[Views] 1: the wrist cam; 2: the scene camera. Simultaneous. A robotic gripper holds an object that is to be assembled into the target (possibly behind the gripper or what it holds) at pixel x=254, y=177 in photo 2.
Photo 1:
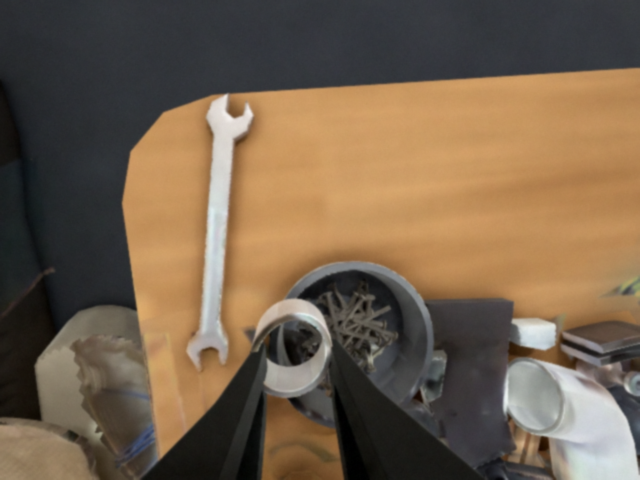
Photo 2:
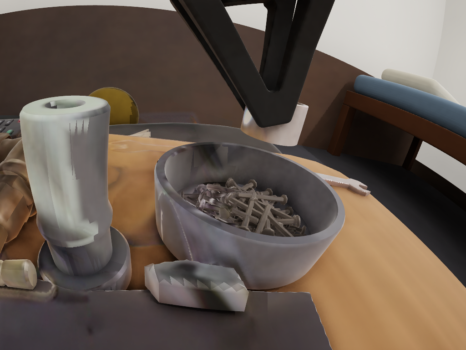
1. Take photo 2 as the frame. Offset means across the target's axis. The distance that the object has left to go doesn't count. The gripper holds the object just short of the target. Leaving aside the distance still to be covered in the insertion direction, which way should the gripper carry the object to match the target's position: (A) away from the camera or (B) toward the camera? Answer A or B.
B
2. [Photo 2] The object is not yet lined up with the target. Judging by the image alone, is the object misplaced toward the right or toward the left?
Toward the right
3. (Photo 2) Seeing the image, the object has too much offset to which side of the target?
The right
